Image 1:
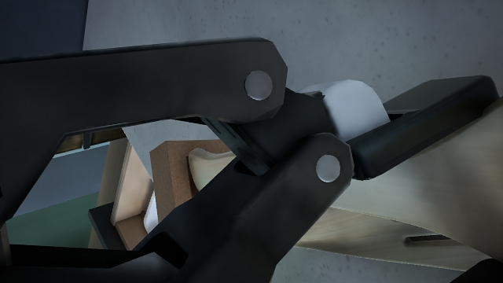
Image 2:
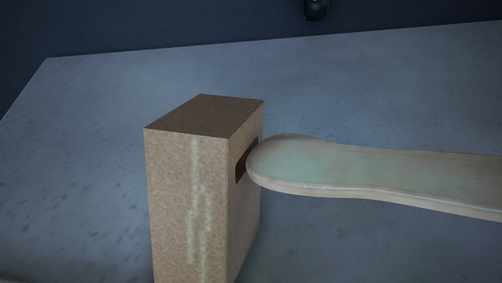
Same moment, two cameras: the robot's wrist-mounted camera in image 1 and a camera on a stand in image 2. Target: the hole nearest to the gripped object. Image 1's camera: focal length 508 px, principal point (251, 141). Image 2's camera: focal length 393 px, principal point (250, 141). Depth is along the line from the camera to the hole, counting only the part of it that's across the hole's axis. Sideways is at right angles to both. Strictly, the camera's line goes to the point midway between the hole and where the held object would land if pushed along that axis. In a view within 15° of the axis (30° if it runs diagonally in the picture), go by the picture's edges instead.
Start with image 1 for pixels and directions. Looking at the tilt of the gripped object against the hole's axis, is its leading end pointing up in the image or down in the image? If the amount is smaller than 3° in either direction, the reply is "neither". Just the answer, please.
up

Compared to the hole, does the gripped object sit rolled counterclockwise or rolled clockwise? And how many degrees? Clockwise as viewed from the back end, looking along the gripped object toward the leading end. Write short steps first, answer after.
Across its leading end, its midline runs from (191, 160) to (198, 183)
Matched to the hole, that would run from (194, 159) to (195, 184)
So it's rolled about 15° counterclockwise
=> counterclockwise, 15°

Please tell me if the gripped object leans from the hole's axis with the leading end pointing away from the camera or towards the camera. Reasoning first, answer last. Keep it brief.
Leading end at (194, 171)
50 mm back along its center line: (225, 174)
If it were straight, that would be at (234, 151)
The difference has a component of 16.6 px towards the camera
At about 1.59 px/mm, that's 16.6 / 1.59 = 10.4 mm
Its back end leans asin(10.4 / 50) = 12° that way, so its leading end points away from the camera
=> away

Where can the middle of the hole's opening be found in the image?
(194, 176)

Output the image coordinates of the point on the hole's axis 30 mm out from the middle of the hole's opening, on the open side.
(217, 165)

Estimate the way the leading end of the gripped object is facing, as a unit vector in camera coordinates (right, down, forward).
[-0.42, 0.02, 0.91]

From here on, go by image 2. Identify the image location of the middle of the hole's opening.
(247, 157)

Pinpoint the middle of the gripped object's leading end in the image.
(252, 155)

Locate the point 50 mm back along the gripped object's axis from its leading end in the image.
(391, 169)

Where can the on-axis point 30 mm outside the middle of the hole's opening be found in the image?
(330, 169)

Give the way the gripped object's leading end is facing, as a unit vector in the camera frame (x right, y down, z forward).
[-0.87, -0.07, 0.49]

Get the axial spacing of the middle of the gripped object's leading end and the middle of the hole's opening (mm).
1.0 mm

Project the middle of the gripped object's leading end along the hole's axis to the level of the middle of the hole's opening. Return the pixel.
(250, 154)

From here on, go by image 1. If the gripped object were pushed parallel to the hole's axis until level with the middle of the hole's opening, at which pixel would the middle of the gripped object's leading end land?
(194, 172)
